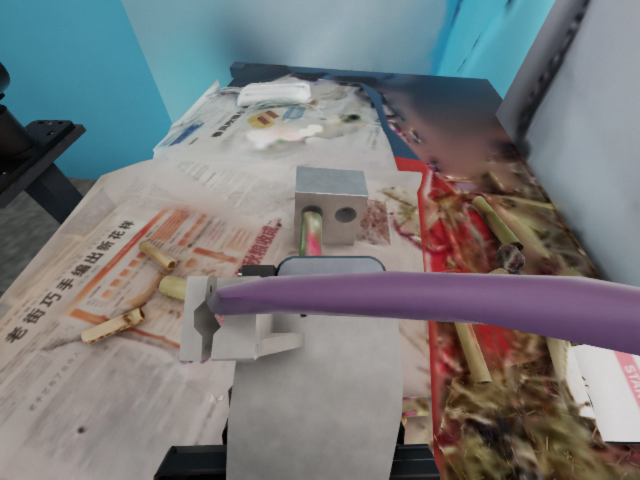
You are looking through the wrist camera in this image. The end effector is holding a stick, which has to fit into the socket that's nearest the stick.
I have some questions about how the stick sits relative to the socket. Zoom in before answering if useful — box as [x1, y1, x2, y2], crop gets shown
[260, 160, 360, 260]
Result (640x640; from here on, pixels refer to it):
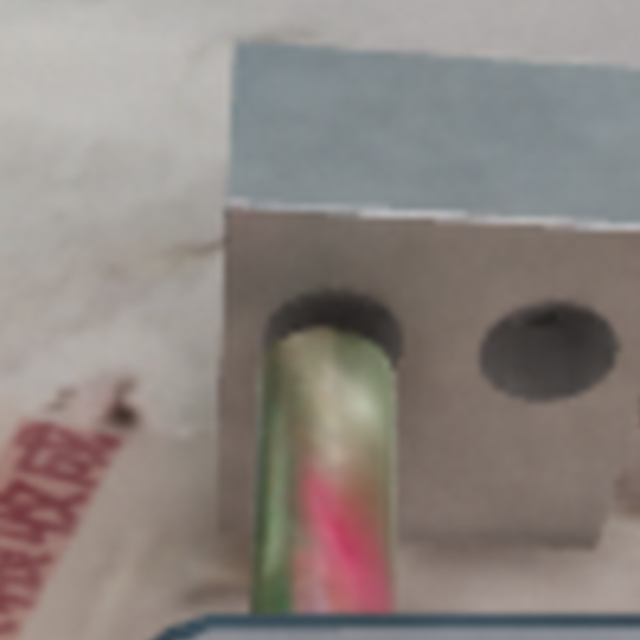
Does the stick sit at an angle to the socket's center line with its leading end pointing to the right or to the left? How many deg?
0.5° right
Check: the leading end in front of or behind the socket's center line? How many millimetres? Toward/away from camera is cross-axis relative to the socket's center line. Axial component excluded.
1.6 mm in front
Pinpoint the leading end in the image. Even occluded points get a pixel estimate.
x=325, y=374
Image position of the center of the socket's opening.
x=332, y=342
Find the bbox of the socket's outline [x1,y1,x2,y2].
[262, 290, 403, 391]
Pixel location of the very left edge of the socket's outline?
x=261, y=342
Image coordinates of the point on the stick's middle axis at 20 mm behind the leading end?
x=325, y=466
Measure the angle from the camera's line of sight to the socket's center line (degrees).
44.7
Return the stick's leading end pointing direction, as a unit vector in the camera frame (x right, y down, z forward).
[-0.02, -0.76, 0.64]
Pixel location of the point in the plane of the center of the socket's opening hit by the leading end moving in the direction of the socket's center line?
x=325, y=335
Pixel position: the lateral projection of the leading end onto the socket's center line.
x=333, y=381
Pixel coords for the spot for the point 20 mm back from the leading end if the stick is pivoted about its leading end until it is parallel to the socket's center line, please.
x=326, y=467
